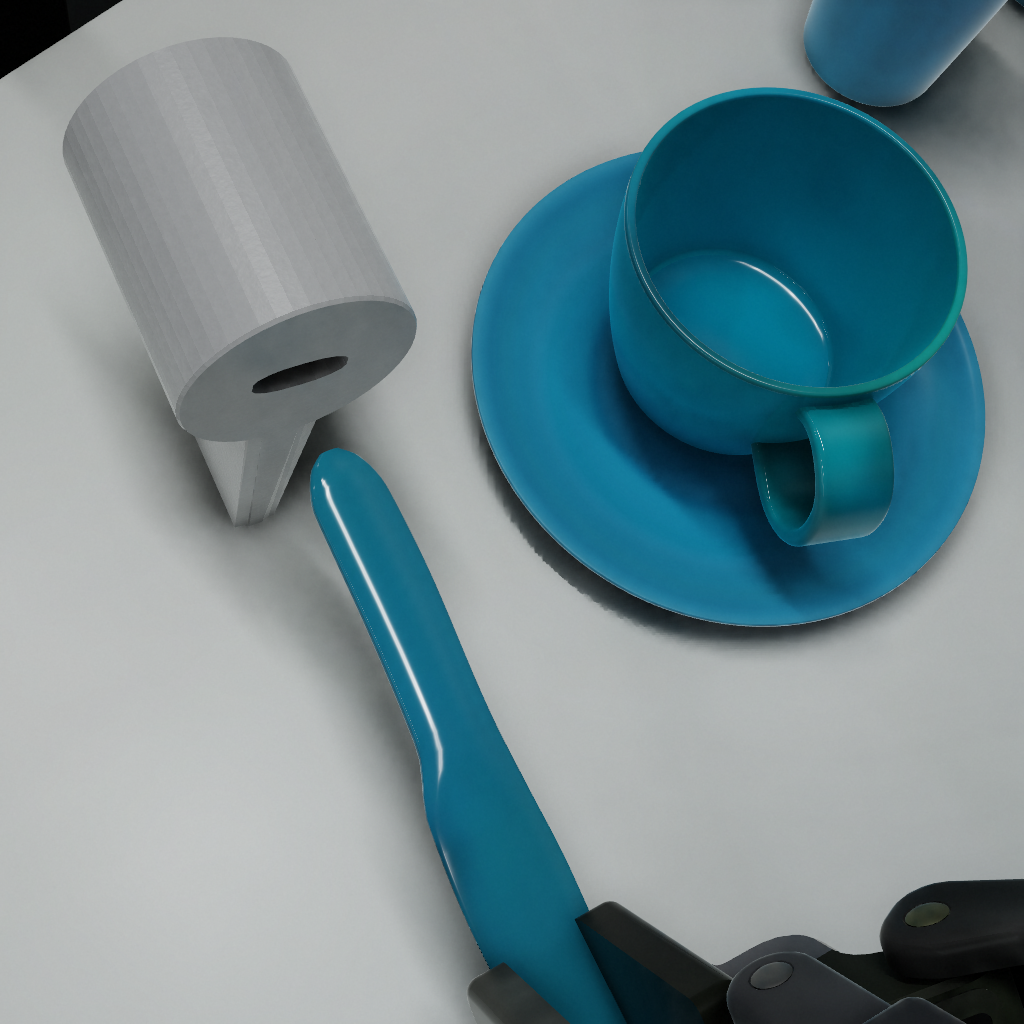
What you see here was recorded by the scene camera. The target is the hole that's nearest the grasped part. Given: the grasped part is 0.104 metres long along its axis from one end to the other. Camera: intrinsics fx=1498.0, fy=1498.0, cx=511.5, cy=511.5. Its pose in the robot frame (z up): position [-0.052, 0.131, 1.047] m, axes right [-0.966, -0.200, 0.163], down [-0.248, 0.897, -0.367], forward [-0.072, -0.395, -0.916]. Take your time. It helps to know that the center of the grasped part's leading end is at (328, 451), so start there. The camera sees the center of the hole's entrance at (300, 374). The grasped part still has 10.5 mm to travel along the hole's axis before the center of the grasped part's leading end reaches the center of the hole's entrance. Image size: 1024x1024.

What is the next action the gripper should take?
Tilt the grasped part's rear end 8 degrees toward the camera, pivoting on its leading end. Shift the grasped part 1.0 mm right and 5.3 mm toward the camera. Then guide it straight in.
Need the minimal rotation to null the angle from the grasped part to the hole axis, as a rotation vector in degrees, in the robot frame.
[6, 5, -1]
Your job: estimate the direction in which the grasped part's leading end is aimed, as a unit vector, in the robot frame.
[0.62, -0.78, 0.13]
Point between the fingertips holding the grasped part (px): (565, 1005)
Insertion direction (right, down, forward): [-0.43, -0.86, 0.27]
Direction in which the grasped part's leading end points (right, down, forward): [-0.42, -0.90, 0.14]
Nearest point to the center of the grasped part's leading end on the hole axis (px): (329, 436)
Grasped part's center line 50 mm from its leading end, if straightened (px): (474, 764)
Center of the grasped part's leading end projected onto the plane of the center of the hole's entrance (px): (300, 390)
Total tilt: 8 degrees
